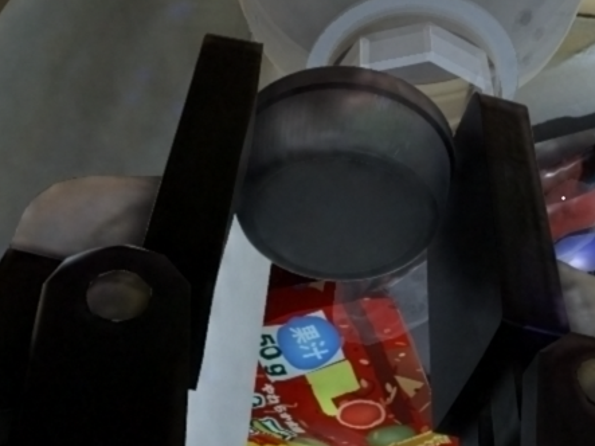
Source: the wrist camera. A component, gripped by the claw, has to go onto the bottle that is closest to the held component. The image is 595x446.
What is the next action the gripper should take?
Swing the component's back end 3° to the near side, pivoting on its leading end. Move the component 9.4 mm right. Then slide it straight on.
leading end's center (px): (342, 154)
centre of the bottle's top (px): (412, 125)
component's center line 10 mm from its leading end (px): (338, 211)
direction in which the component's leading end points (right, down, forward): [0.07, -0.70, 0.71]
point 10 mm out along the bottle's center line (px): (414, 175)
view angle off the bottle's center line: 39°
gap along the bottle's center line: 6.5 mm
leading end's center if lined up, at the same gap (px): (413, 156)
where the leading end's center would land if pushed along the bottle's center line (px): (344, 124)
